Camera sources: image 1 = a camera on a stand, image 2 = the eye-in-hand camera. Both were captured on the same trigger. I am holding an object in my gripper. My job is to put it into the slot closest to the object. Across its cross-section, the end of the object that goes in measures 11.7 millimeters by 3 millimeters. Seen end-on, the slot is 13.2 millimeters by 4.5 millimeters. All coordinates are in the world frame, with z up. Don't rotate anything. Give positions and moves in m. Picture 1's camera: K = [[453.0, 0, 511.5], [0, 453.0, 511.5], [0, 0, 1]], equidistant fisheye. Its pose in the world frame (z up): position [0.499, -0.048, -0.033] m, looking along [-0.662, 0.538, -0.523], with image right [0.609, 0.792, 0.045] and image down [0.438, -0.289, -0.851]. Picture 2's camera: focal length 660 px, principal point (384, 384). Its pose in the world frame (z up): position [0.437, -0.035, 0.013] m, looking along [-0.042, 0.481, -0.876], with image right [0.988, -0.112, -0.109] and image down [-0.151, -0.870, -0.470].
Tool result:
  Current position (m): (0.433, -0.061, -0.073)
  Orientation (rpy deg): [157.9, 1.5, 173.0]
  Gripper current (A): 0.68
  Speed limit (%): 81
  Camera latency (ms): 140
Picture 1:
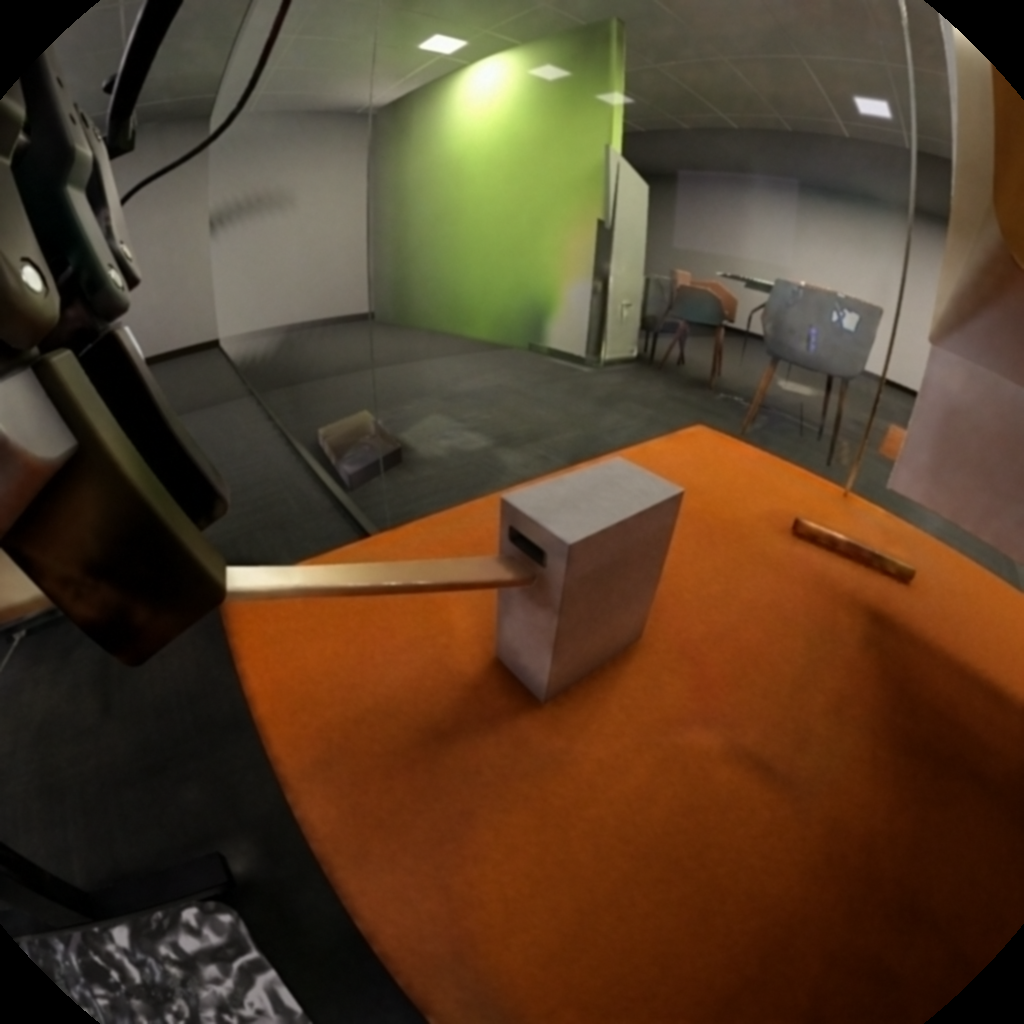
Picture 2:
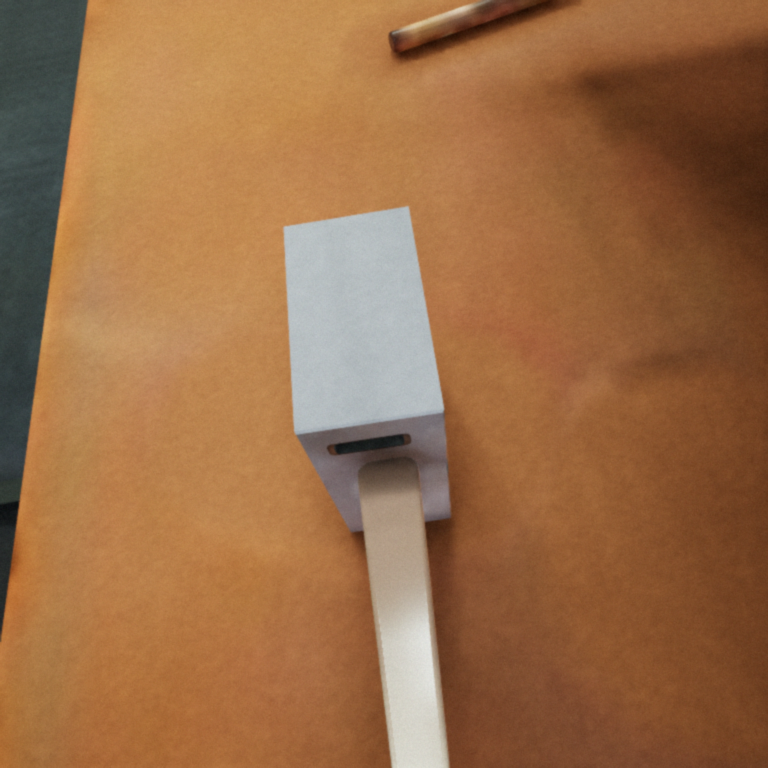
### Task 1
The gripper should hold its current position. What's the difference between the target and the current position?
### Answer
(0.000, 0.000, 0.000)
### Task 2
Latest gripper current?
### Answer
0.68 A
